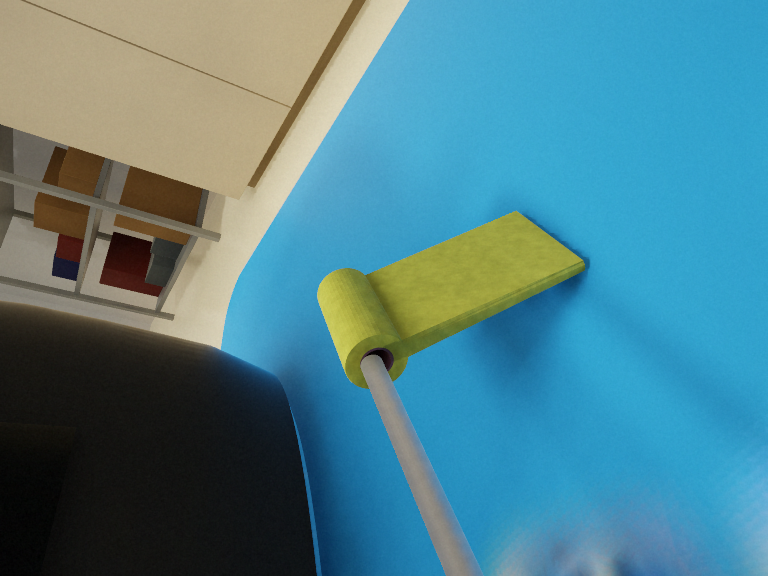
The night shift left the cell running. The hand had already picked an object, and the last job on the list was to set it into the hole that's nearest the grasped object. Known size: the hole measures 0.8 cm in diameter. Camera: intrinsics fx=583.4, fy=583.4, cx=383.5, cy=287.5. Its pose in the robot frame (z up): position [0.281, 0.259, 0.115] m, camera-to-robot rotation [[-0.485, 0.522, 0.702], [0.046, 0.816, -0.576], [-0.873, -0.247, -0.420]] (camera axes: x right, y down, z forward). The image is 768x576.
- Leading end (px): (371, 363)
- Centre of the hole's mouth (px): (377, 362)
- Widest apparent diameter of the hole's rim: 30 px
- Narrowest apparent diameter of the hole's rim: 24 px
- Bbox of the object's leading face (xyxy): [359, 353, 382, 372]
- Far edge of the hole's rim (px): (381, 373)
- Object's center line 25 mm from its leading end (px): (399, 426)
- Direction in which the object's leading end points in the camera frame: [-0.27, -0.47, 0.84]
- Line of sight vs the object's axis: 39 degrees
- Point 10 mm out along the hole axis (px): (387, 384)
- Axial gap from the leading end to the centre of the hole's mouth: 1.4 mm
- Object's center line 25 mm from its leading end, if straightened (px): (399, 425)
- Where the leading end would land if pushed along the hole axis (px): (369, 360)
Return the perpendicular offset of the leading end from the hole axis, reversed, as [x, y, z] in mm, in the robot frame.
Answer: [0.1, 0.1, -2.3]
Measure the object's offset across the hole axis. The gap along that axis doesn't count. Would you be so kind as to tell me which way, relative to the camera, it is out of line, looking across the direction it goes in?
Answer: Toward the camera
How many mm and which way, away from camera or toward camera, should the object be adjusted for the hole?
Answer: 1.7 mm away from the camera.
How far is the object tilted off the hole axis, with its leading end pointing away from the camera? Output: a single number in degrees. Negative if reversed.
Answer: 0
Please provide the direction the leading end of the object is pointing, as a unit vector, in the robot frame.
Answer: [0.48, -0.88, 0.00]
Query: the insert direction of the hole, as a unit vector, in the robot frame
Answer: [0.49, -0.87, 0.00]
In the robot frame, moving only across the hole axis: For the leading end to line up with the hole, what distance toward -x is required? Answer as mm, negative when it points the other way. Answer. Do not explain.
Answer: -0.1
